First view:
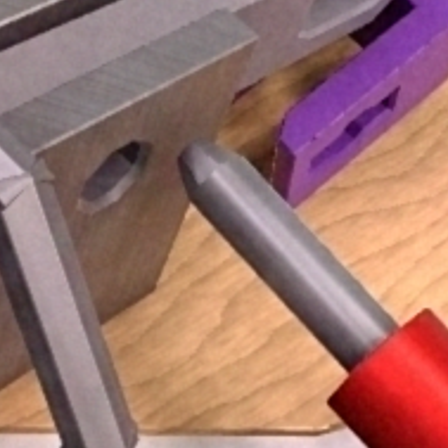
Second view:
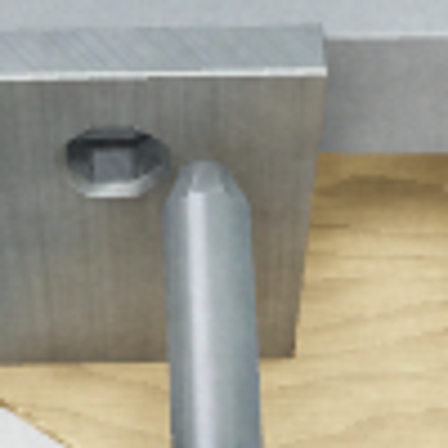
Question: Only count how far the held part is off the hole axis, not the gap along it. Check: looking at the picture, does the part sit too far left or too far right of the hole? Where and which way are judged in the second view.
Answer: Too far right
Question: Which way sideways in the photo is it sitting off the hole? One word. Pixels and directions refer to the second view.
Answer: right
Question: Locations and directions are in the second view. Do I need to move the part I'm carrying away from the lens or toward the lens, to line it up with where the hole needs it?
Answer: I need to move it away from the lens.
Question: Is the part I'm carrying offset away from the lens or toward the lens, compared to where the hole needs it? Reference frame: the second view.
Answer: It's offset toward the lens.
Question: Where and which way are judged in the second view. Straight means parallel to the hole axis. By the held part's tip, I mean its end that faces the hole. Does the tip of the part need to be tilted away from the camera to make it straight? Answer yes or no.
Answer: yes
